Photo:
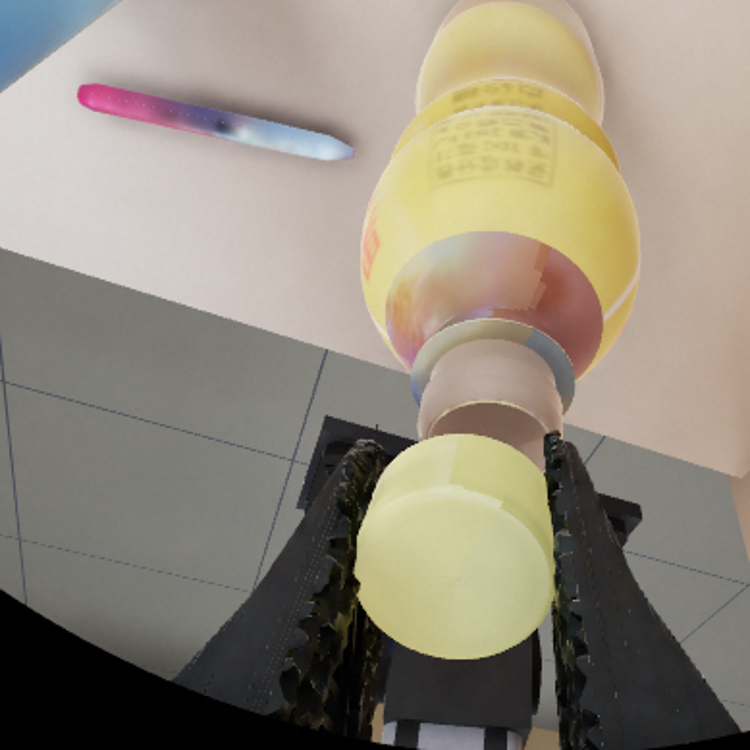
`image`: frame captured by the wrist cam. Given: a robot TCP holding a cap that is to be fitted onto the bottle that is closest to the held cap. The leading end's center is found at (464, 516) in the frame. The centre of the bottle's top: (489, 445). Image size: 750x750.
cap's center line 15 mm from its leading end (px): (453, 573)
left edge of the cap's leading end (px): (372, 507)
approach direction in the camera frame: [0.04, -0.66, 0.75]
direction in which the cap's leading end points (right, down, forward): [0.06, -0.35, 0.93]
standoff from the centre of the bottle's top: 16.7 mm
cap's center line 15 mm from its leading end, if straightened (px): (457, 599)
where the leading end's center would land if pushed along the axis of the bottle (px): (471, 441)
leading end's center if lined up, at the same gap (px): (484, 521)
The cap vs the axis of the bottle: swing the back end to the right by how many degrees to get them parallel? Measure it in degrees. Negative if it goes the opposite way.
3
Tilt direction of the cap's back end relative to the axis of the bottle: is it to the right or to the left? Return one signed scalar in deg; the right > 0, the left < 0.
-3
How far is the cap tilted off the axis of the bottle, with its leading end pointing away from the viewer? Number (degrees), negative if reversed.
21
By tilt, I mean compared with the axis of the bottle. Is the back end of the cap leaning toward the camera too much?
Yes
